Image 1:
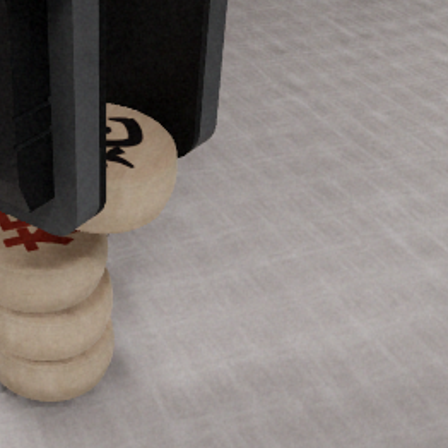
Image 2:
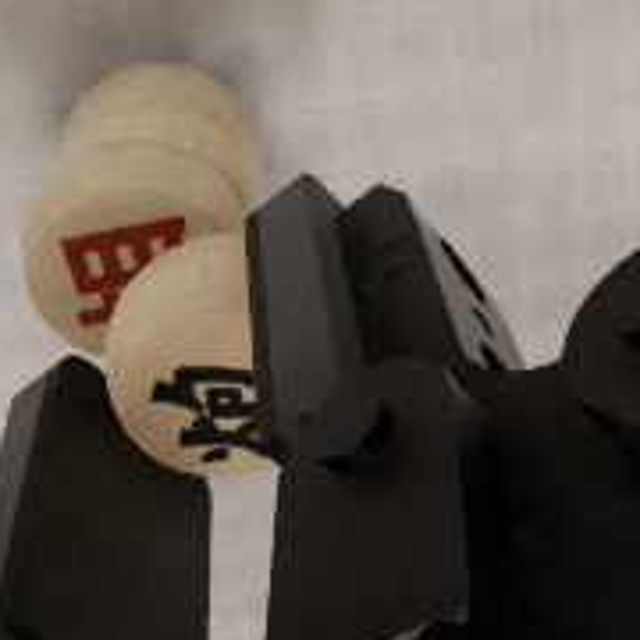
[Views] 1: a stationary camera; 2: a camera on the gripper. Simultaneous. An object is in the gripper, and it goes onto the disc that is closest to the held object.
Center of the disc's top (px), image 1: [36, 222]
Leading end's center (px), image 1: [93, 192]
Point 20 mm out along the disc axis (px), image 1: [39, 122]
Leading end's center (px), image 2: [226, 324]
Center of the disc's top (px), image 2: [135, 282]
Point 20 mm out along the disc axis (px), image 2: [131, 412]
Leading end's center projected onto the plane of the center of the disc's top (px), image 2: [223, 287]
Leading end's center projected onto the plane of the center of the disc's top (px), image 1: [91, 221]
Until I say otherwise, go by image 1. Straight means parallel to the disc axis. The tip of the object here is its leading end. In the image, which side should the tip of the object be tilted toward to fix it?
Right
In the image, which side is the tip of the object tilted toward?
Left
